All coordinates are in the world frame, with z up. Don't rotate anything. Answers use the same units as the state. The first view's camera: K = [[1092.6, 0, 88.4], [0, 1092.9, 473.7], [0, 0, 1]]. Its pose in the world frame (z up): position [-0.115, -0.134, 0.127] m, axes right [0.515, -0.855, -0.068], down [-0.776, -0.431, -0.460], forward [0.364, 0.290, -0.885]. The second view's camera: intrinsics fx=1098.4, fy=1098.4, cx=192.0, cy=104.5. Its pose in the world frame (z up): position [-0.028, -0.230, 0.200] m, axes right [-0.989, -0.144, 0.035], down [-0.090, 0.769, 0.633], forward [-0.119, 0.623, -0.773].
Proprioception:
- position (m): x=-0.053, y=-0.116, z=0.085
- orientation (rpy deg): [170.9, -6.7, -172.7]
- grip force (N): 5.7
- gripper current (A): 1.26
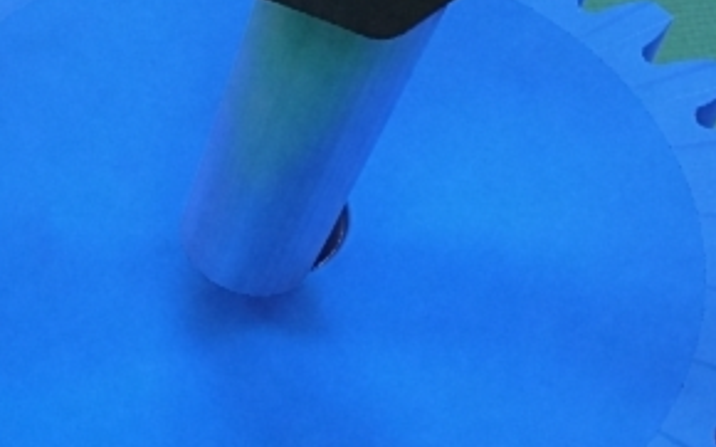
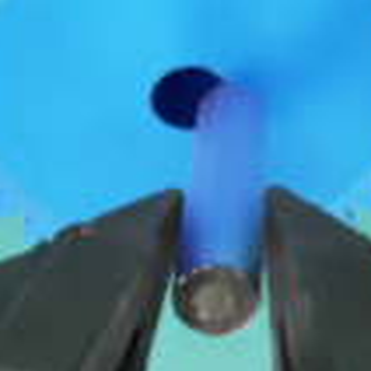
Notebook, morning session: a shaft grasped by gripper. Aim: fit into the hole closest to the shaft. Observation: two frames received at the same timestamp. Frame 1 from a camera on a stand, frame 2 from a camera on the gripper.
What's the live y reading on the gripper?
-0.116 m
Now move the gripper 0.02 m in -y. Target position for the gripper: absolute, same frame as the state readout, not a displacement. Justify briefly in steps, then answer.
Now at x=-0.053, y=-0.116, z=0.085
Move by x=0.000, y=-0.020, z=0.000
x: -0.053 + 0.000 = -0.053
y: -0.116 - 0.020 = -0.136
z: 0.085 + 0.000 = 0.085
So: x=-0.053, y=-0.136, z=0.085
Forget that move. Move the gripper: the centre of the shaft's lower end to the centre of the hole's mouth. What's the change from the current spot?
x=0.007, y=0.001, z=-0.004
